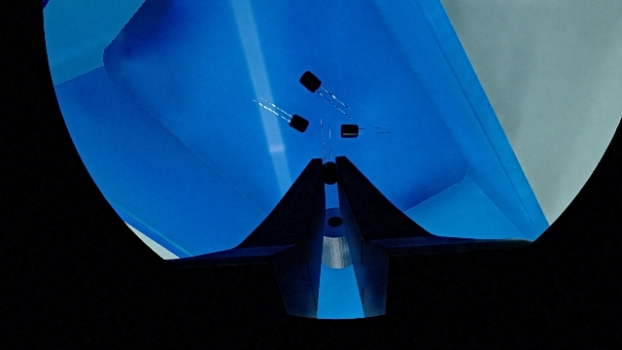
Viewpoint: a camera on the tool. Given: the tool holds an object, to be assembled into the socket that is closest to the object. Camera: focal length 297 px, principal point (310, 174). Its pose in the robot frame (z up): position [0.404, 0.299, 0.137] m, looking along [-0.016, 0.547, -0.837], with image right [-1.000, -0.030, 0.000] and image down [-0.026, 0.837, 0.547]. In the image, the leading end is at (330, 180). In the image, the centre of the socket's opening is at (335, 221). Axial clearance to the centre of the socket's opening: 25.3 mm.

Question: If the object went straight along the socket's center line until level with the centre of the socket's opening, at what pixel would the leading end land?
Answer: (335, 224)
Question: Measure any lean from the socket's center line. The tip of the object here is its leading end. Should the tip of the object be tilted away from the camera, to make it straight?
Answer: No
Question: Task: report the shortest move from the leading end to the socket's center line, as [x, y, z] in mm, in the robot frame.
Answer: [0.1, 0.0, -2.2]
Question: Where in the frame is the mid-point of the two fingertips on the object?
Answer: (327, 168)
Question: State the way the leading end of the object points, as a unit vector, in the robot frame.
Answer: [-0.15, 0.99, -0.07]
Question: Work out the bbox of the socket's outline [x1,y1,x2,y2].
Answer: [327, 216, 342, 227]
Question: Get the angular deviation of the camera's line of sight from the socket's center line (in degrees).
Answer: 48°
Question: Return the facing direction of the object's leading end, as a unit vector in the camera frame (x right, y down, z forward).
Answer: [0.12, 0.79, 0.60]
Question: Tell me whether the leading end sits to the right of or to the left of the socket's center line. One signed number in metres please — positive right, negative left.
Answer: 0.0001
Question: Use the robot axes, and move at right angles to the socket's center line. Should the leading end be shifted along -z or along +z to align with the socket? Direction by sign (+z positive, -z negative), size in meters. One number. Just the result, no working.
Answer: -0.0022
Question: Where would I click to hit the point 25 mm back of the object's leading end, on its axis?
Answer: (325, 128)
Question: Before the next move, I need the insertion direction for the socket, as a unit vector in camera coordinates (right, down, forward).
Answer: [0.13, 0.83, 0.54]
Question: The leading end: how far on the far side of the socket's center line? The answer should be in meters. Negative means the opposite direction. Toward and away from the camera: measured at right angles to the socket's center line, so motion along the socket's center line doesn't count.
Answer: -0.0022
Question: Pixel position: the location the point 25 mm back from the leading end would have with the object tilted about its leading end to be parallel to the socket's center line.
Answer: (324, 126)
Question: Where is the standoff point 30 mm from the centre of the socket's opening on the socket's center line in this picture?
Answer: (329, 168)
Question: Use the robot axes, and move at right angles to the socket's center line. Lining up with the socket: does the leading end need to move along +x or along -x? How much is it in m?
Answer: +x, 0.0001 m
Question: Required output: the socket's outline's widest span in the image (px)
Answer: 15 px
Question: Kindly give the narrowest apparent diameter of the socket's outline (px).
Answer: 10 px
